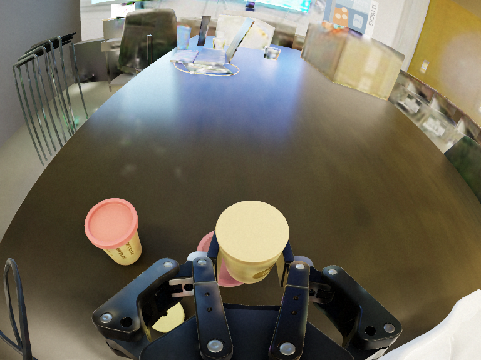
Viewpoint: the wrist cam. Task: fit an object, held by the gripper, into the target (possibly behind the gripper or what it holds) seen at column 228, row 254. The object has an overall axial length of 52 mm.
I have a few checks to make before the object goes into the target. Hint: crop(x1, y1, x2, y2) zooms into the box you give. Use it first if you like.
crop(170, 170, 320, 320)
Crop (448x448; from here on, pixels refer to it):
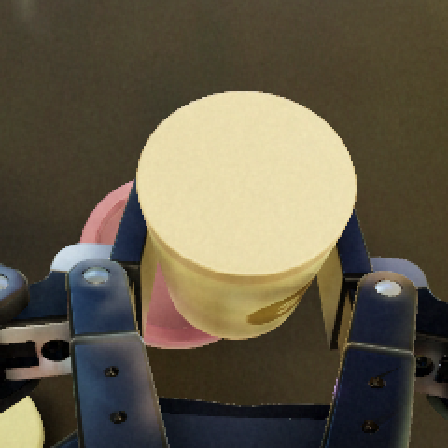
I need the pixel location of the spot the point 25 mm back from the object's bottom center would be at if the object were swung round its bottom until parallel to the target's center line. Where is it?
(254, 235)
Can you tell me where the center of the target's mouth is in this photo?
(175, 252)
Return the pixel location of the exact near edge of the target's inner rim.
(148, 322)
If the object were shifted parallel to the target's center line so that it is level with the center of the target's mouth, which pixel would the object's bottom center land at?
(232, 282)
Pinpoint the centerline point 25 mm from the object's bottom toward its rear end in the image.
(240, 235)
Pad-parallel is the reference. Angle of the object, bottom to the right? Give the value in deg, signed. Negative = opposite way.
0
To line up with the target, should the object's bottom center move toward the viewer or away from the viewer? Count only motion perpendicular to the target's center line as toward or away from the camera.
Away
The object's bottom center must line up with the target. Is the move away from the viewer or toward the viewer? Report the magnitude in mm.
3 mm away
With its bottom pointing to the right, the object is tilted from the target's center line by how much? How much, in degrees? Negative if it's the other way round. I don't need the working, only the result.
+7
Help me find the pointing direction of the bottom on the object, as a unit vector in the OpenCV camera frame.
[-0.02, 0.72, 0.70]
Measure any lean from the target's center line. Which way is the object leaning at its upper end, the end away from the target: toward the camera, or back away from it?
Toward the camera
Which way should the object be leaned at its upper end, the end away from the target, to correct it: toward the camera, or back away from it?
Back away from it
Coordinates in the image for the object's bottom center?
(235, 276)
